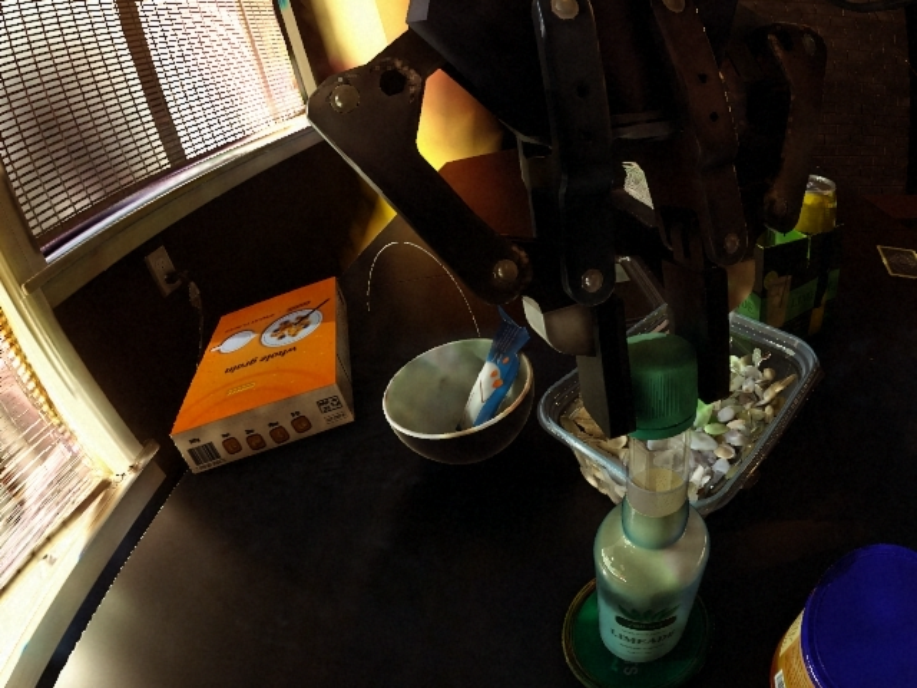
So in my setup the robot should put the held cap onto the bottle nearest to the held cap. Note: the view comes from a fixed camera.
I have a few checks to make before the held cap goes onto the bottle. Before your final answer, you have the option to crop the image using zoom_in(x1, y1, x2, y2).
zoom_in(570, 320, 730, 480)
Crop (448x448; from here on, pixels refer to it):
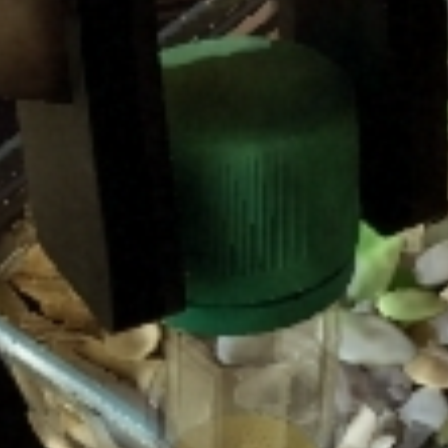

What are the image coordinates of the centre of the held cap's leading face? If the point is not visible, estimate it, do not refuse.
(238, 265)

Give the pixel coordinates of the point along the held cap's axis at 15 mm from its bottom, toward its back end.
(232, 140)

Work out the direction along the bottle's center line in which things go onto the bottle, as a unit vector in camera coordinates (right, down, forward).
[0.25, 0.81, 0.52]

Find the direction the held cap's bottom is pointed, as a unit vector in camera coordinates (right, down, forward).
[0.24, 0.90, 0.37]

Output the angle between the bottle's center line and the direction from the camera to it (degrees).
44.3°

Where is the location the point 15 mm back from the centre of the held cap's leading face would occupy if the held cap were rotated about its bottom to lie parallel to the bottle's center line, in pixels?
(239, 154)

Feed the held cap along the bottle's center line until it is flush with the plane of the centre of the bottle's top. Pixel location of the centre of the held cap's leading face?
(237, 314)

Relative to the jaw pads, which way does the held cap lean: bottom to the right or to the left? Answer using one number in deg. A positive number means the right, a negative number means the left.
-0.3

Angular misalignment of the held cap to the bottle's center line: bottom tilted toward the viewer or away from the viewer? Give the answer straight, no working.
Toward

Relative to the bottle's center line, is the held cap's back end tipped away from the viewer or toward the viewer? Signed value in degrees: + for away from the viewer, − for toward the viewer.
9.8

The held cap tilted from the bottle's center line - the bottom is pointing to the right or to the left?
Right
